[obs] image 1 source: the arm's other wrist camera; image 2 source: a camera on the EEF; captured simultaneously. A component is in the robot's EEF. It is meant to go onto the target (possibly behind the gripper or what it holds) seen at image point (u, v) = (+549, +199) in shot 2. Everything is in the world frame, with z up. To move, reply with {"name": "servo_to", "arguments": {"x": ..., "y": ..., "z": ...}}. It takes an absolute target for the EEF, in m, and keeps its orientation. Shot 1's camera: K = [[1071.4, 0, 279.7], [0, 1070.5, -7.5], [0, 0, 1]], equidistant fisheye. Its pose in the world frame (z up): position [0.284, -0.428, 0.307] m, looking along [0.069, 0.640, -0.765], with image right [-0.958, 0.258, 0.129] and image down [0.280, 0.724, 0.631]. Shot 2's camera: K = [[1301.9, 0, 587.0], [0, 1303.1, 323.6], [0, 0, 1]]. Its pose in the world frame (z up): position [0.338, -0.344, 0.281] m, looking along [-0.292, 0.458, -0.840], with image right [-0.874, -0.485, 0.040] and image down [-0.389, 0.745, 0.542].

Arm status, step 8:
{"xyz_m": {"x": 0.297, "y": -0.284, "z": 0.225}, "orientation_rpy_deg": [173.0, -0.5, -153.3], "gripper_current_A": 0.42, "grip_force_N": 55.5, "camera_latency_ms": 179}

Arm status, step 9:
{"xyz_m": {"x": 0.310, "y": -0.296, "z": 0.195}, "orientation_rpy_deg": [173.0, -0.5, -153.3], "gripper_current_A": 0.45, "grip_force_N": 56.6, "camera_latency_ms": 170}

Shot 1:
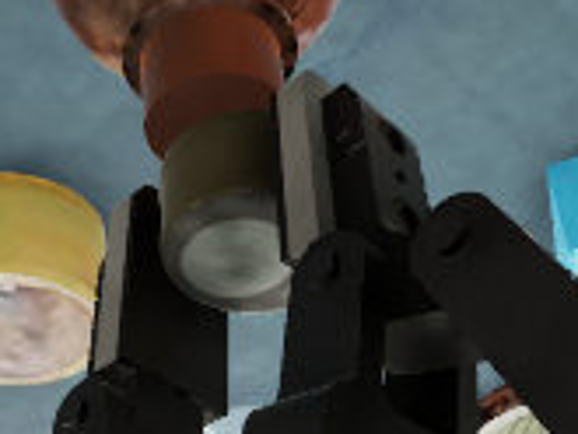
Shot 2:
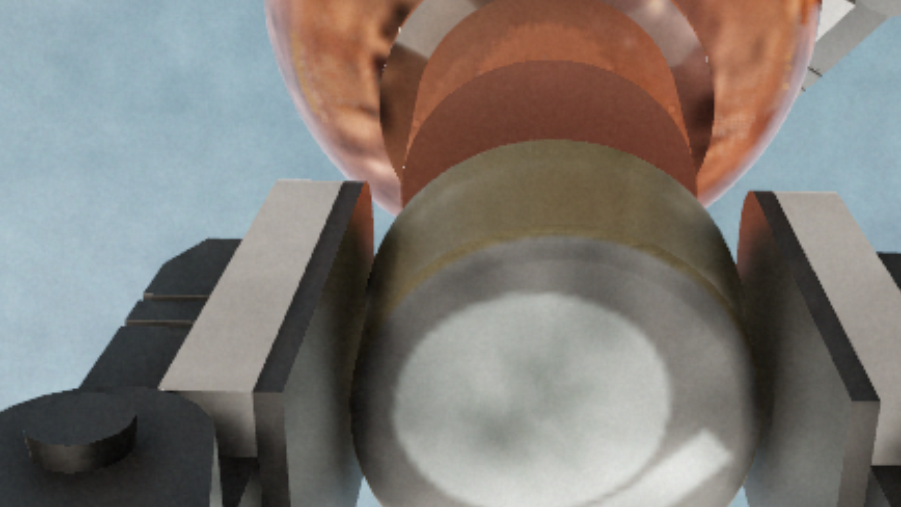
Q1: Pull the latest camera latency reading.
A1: 170 ms
